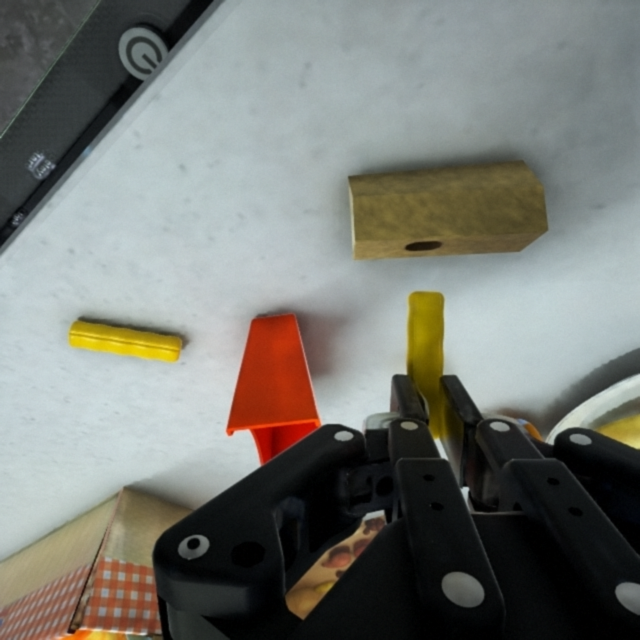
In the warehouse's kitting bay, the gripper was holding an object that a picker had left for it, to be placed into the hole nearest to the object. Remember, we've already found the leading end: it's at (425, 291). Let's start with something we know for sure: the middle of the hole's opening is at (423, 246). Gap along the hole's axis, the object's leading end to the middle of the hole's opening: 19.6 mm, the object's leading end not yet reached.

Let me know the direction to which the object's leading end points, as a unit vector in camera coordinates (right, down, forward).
[0.02, -1.00, 0.02]

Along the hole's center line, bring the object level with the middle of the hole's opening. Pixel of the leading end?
(421, 239)

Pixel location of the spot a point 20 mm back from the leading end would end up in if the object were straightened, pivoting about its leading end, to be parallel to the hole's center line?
(429, 346)

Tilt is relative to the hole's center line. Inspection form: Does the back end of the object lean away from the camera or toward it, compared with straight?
The back end leans 6° away from the camera.

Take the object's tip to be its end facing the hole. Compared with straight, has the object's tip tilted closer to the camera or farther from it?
Closer to the camera.

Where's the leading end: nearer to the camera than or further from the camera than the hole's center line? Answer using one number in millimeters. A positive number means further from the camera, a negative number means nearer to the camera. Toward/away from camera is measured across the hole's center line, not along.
-8.4

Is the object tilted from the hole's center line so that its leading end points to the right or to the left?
Right

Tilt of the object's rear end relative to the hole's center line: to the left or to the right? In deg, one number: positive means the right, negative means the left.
-5
